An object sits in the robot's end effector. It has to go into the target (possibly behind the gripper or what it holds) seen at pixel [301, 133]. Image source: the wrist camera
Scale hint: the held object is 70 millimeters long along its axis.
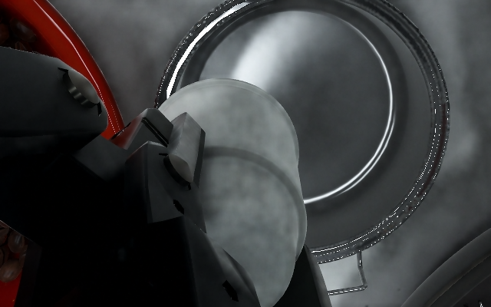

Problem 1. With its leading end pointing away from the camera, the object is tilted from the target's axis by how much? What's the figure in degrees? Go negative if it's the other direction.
-0.8
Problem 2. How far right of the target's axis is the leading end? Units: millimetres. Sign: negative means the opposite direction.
-26.1
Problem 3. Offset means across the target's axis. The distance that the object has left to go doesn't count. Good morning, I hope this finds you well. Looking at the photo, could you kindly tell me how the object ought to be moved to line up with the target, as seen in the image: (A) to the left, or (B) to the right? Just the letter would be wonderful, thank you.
B
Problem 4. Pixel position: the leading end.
(221, 153)
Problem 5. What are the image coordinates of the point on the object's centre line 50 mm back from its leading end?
(220, 226)
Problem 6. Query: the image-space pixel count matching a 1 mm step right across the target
3.0
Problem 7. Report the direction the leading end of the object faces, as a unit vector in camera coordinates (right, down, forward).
[-0.04, -0.32, 0.95]
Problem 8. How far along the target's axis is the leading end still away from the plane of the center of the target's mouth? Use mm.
20.3 mm
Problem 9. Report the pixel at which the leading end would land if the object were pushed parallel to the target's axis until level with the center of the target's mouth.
(222, 134)
